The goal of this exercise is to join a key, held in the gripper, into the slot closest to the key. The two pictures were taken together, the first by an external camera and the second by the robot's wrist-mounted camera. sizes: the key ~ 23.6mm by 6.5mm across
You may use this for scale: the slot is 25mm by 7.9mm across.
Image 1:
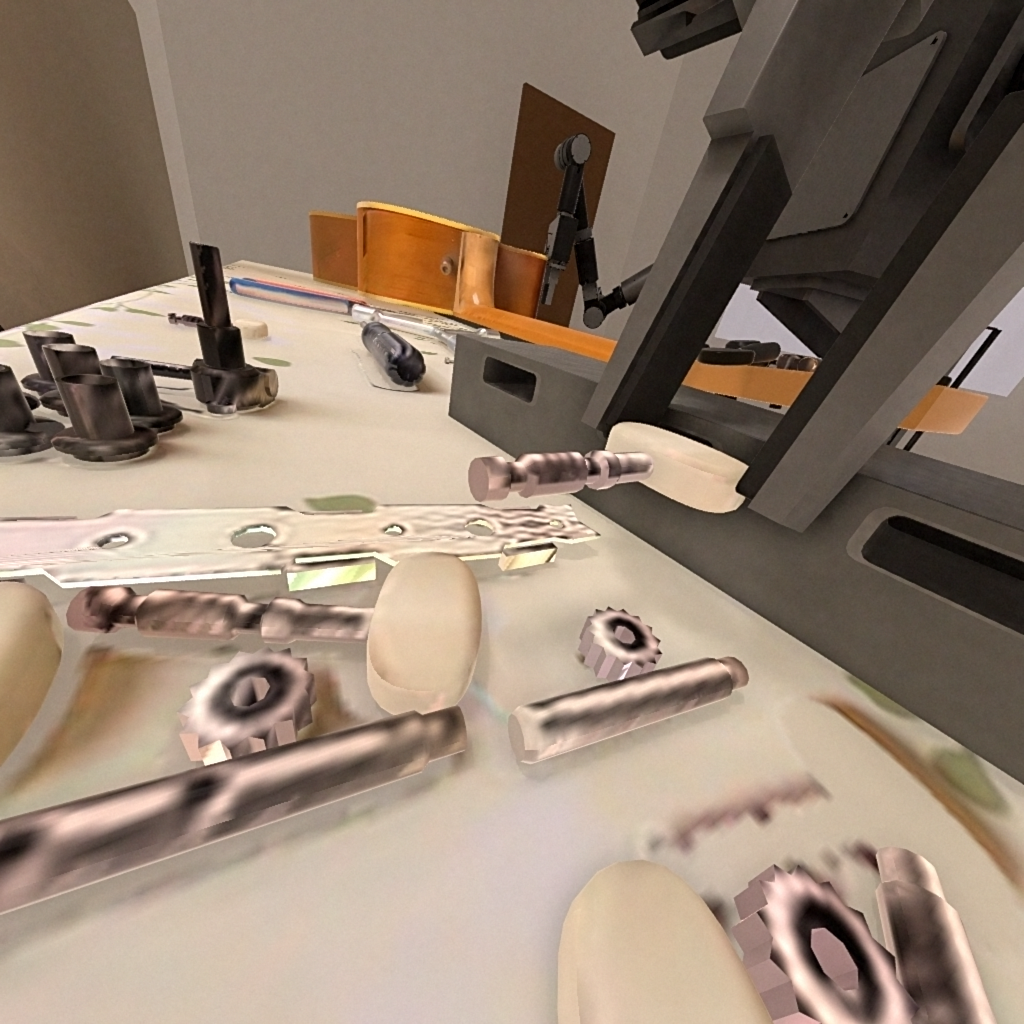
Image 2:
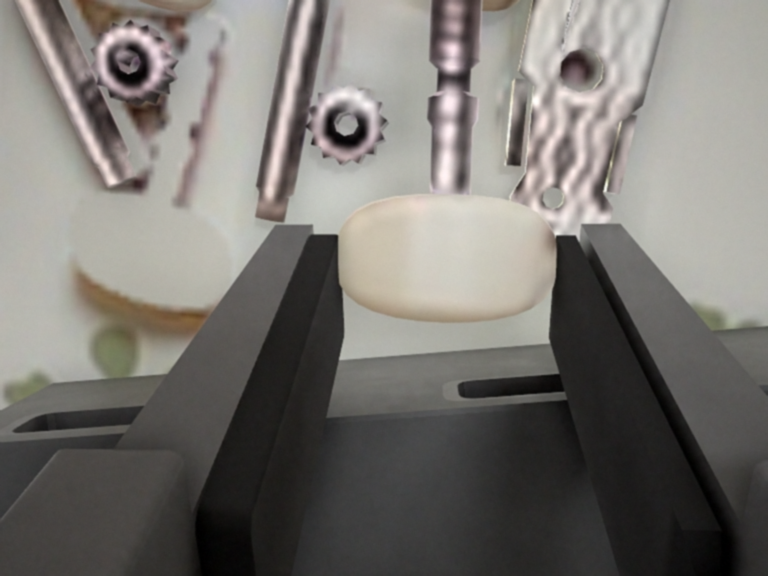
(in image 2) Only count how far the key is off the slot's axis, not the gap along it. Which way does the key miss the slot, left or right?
left
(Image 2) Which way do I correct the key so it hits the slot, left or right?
right
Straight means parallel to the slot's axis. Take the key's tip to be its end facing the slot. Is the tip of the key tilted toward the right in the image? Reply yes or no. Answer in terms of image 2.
no
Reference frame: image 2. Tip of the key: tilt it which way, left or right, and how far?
6.2° to the right
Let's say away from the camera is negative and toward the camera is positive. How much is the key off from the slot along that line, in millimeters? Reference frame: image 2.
+3 mm
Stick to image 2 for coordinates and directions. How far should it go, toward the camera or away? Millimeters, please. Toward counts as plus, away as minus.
-3 mm
